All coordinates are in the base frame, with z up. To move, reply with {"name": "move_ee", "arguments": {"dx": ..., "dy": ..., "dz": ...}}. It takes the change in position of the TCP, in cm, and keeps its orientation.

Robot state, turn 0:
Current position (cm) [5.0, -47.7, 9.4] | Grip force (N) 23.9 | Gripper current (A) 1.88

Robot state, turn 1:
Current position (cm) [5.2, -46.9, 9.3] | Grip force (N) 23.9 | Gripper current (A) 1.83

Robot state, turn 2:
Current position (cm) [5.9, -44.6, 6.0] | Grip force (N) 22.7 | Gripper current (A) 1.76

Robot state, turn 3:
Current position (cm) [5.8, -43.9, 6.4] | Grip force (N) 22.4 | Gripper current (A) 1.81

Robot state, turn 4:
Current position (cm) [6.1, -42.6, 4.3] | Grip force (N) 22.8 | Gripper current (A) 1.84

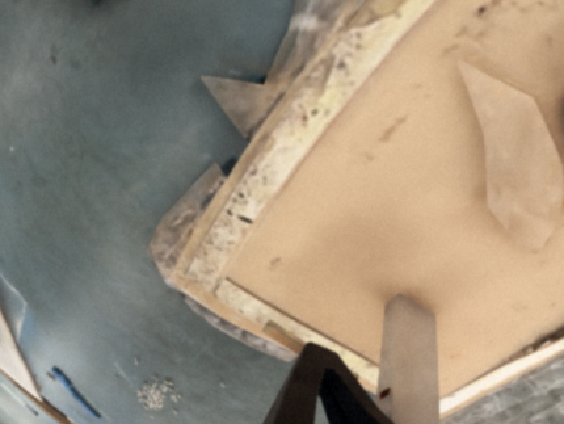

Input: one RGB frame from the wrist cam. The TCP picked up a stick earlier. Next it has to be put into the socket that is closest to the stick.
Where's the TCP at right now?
[6.1, -42.6, 4.3]
